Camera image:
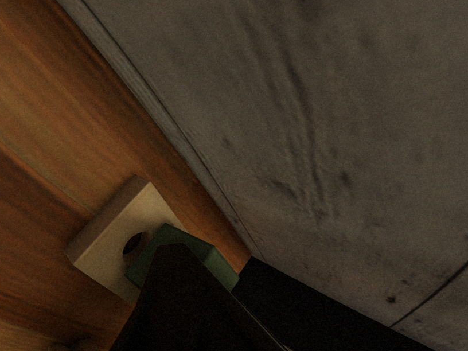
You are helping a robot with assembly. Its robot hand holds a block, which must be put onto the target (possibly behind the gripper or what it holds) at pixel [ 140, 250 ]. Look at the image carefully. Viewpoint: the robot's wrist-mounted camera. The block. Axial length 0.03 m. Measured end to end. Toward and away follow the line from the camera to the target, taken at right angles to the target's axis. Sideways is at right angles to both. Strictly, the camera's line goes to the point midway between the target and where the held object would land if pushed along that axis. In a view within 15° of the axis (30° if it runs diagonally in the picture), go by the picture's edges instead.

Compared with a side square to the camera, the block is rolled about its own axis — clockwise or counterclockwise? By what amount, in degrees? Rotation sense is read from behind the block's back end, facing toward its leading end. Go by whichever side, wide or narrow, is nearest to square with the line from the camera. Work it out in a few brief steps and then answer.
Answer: Across its leading end, its midline runs from [141, 288] to [180, 238]
Square to the camera, that would run from [143, 289] to [179, 237]
So it's rolled about 5° clockwise
Answer: clockwise, 5°
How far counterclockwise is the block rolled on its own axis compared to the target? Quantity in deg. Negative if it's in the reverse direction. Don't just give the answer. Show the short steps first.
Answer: Across its leading end, its midline runs from [141, 288] to [180, 238]
Matched to the target, that would run from [141, 288] to [181, 238]
So it's rolled about 2° counterclockwise
Answer: 2
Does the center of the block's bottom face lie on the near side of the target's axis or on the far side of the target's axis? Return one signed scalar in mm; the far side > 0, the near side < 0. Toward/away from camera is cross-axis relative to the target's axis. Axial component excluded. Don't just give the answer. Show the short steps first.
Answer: Leading end at [161, 263], target at [140, 250]
Gap along the axis ≈ 2.4 mm
Pushed straight on, it lands at [158, 261]
Its miss has a component of 20.7 px to the far side
Scale that way ≈ 1.53 px/mm
Offset = 20.7 / 1.53 = 13.5 mm
Answer: 13.5
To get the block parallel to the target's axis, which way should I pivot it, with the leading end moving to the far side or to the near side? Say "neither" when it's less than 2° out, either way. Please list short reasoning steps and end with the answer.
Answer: If it were straight, the block would be seen about 51° from end-on
It's seen about 47° from end-on
Its back end leans 51 - 47 = 4° to the near side, so its leading end points to the far side
Answer: near side
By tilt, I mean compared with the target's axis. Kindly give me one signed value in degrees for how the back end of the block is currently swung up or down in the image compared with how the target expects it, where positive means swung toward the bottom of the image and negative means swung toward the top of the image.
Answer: -3°
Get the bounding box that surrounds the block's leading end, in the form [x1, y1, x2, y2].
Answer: [121, 220, 194, 300]
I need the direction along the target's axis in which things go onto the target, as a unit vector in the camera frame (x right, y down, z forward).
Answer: [-0.61, -0.29, 0.74]
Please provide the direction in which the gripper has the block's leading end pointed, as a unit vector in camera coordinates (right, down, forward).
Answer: [-0.61, -0.20, 0.76]
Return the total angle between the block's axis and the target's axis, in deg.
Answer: 5°
